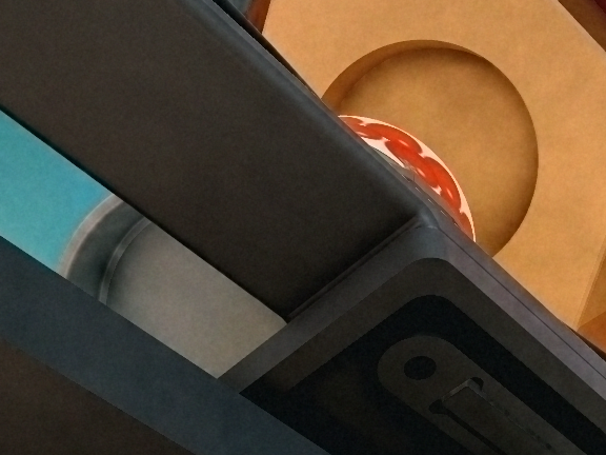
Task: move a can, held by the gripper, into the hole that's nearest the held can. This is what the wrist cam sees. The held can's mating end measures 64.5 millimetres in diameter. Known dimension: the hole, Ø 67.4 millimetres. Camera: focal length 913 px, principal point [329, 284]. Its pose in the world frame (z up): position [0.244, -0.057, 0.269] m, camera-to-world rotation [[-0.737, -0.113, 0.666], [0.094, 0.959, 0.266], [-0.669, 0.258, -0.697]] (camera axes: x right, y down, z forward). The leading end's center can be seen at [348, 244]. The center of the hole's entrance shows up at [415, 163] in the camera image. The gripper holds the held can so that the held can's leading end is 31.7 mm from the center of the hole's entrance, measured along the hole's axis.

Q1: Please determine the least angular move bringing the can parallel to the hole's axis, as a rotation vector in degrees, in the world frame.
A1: [9, 3, 4]

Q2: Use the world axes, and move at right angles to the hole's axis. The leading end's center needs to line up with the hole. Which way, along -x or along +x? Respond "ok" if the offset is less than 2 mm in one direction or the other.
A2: -x

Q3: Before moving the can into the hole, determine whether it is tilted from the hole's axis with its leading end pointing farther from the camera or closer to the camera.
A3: farther

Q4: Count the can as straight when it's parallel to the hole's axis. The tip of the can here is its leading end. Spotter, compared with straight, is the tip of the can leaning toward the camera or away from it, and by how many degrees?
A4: Away from the camera, 2°

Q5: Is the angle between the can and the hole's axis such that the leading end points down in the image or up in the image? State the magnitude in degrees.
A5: up, 10°

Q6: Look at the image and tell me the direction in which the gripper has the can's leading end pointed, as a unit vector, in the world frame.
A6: [0.43, 0.01, -0.90]

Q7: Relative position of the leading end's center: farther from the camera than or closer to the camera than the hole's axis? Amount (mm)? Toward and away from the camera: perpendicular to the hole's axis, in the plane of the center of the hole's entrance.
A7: farther, 11 mm

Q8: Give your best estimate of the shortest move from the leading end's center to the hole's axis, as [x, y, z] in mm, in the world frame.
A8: [-7.6, -19.9, -7.0]

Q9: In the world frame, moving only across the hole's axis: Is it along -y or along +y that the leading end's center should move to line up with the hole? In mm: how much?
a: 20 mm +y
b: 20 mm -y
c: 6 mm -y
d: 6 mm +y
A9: b
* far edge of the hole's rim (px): [303, 175]
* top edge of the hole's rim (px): [404, 40]
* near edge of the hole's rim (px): [538, 150]
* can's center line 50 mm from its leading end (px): [281, 302]
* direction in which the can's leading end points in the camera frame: [0.29, -0.27, 0.92]
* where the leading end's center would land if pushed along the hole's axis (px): [384, 236]
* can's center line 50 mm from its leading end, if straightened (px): [267, 262]
